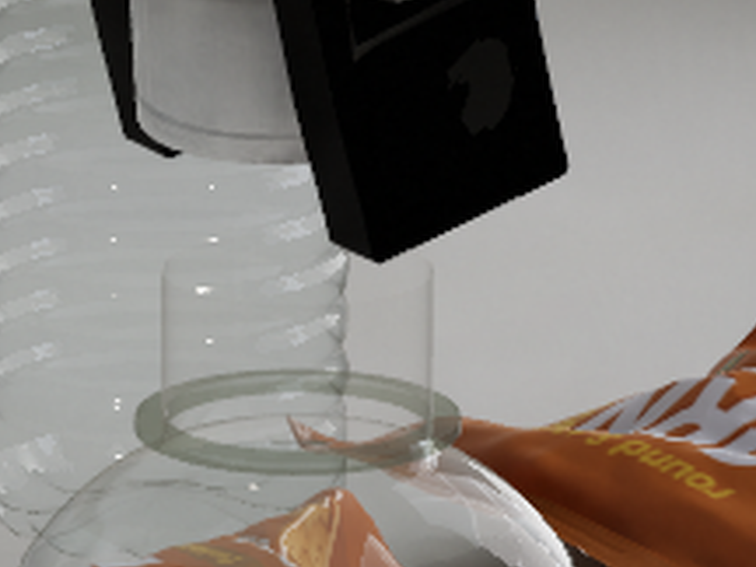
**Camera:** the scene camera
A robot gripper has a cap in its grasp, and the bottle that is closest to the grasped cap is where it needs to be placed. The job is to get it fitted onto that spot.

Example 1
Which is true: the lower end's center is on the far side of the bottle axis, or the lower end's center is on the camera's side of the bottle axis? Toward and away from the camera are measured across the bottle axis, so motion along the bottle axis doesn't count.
camera's side
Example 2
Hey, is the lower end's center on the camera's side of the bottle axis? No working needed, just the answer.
yes
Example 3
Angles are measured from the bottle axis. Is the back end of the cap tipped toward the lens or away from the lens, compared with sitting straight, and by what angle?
Toward the lens, 7°
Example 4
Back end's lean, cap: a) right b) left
b
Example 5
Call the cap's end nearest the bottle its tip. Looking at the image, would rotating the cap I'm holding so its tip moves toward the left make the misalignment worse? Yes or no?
No
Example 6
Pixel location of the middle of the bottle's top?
(297, 411)
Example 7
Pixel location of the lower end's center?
(297, 103)
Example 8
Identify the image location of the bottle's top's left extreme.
(132, 411)
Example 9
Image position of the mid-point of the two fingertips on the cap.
(337, 165)
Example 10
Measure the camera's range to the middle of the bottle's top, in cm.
64.5 cm
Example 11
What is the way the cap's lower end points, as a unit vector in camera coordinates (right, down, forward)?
[0.07, 0.91, 0.41]
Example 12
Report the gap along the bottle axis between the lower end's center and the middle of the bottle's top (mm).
30.8 mm
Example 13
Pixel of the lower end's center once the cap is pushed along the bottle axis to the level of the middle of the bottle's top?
(297, 438)
